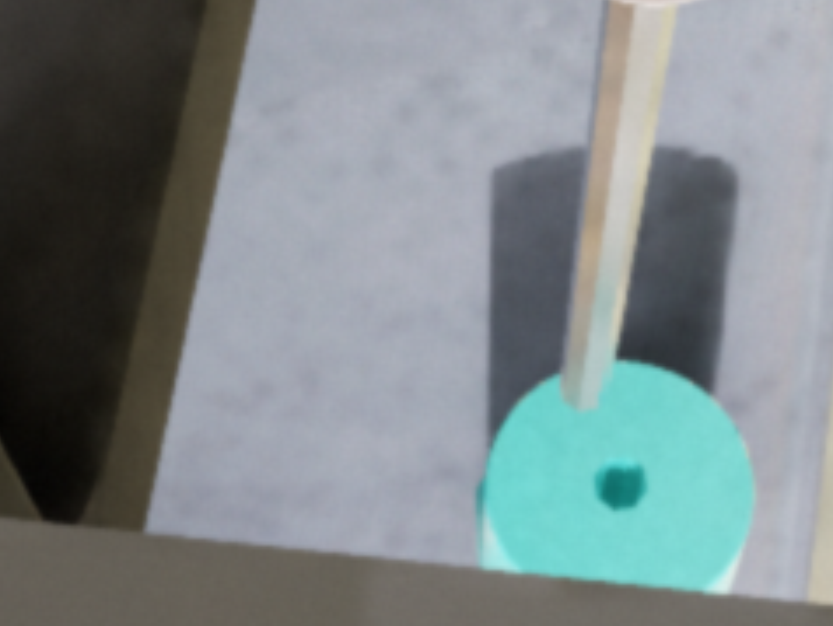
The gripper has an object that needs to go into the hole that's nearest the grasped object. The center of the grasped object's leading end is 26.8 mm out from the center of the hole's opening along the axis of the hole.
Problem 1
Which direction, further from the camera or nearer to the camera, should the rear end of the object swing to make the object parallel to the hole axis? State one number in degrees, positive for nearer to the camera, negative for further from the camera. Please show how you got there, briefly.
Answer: If it were straight, the object would be seen about 25° from end-on
It's seen about 21° from end-on
Its rear end leans 25 - 21 = 4° nearer to the camera, so its leading end points further from the camera
=> -4
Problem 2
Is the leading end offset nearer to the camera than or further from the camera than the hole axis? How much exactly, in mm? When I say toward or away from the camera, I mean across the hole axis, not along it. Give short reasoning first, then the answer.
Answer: Leading end at (583, 391), hole at (620, 483)
Gap along the axis ≈ 26.8 mm
Pushed straight in, it lands at (571, 489)
Its miss has a component of 13.6 px nearer to the camera
Scale that way ≈ 8.23 px/mm
Offset = 13.6 / 8.23 = 1.7 mm
=> 1.7 mm nearer
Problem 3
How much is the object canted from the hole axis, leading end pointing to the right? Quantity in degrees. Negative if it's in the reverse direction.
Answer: -1
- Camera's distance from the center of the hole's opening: 23.2 cm
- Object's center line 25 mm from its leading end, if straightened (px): (597, 278)
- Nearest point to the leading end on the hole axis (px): (637, 384)
